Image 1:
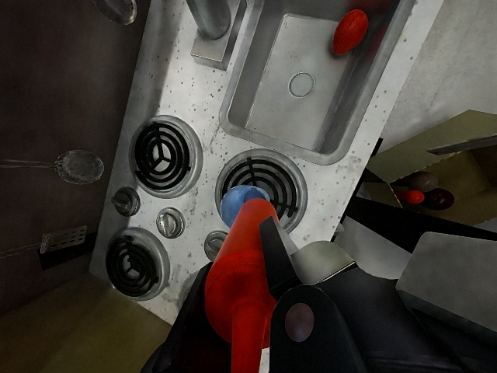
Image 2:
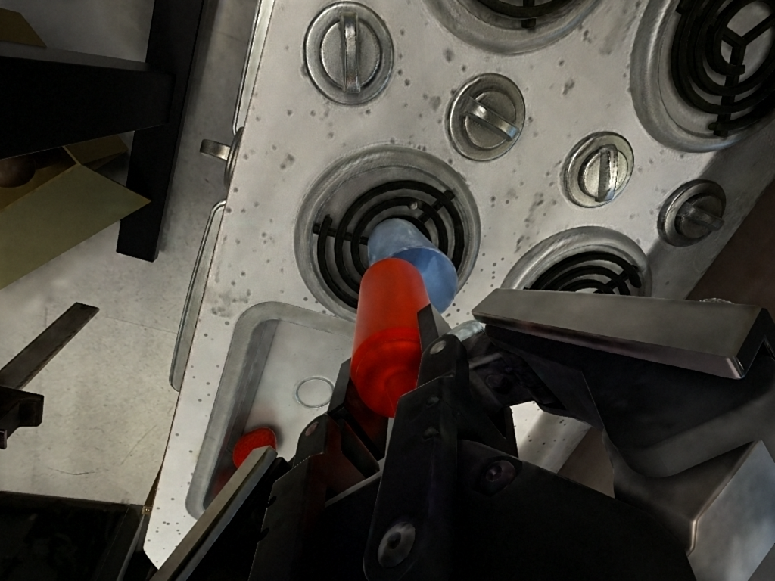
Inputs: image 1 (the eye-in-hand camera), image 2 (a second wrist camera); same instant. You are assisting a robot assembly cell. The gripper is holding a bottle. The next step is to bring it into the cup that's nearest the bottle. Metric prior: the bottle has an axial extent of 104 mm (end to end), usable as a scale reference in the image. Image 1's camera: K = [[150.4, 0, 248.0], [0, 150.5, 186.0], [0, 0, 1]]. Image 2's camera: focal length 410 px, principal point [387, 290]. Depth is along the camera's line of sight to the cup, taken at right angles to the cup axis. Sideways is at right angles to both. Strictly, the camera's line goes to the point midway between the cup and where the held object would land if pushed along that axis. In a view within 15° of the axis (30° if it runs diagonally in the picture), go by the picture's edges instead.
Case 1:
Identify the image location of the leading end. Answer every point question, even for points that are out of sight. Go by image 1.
[257, 216]
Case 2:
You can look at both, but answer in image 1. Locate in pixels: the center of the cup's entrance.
[244, 210]
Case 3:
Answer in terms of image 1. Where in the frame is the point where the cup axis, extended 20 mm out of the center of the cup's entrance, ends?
[238, 215]
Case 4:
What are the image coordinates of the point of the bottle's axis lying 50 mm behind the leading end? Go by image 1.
[255, 246]
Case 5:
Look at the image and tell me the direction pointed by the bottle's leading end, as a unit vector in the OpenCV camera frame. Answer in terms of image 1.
[0.09, -0.15, 0.98]
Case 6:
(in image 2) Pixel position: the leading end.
[392, 287]
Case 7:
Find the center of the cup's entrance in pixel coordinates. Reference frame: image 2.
[415, 287]
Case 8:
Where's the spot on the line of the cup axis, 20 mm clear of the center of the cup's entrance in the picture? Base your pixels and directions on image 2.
[423, 304]
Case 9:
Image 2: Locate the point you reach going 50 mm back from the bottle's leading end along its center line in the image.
[396, 330]
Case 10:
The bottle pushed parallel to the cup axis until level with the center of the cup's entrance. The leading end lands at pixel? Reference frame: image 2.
[390, 283]
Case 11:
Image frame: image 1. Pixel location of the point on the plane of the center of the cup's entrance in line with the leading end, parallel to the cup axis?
[258, 214]
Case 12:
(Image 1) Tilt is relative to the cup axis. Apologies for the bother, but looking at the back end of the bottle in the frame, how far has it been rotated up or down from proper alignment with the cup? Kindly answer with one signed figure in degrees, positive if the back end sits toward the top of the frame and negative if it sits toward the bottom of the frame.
-5°
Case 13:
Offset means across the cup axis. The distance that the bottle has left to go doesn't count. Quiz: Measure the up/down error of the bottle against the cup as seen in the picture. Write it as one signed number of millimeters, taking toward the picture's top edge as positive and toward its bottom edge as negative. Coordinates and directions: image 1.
-3.4 mm
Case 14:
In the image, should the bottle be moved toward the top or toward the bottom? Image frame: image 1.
Top
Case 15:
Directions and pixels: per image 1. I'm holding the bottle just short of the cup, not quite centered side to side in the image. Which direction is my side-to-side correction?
Leftward.
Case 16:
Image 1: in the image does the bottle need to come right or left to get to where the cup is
left
